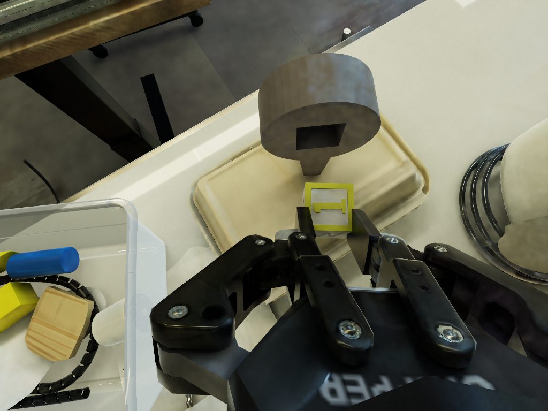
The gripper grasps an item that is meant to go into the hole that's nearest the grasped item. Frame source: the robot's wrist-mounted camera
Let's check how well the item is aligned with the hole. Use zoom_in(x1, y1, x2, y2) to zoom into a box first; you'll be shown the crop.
zoom_in(220, 90, 410, 280)
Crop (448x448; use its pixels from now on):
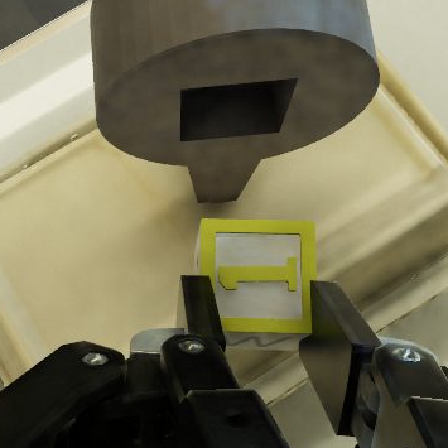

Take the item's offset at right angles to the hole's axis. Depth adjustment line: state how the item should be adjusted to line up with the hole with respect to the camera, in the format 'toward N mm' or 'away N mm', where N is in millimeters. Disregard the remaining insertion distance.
away 1.5 mm

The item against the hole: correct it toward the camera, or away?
away

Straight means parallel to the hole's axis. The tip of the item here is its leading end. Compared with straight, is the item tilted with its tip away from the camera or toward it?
It's tilted with its tip away from the camera.

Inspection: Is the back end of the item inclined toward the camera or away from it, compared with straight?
The back end is inclined 1.8° toward the camera.

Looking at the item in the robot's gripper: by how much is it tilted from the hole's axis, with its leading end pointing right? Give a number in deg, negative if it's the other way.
5.9

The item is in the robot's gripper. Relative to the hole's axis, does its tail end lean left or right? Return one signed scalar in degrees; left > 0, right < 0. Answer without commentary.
5.9

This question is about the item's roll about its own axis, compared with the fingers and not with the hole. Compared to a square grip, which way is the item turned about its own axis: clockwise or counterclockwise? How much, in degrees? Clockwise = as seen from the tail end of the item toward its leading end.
3.2° counterclockwise

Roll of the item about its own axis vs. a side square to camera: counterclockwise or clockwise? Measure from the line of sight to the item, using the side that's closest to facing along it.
clockwise
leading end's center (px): [249, 237]
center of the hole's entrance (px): [234, 112]
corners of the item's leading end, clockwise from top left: [201, 218], [314, 220], [290, 254], [194, 251]
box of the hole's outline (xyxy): [180, 77, 298, 141]
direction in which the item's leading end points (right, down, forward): [0.04, -0.97, 0.25]
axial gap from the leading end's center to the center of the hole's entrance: 38.9 mm
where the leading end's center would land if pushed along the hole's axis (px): [234, 110]
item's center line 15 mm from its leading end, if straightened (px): [255, 290]
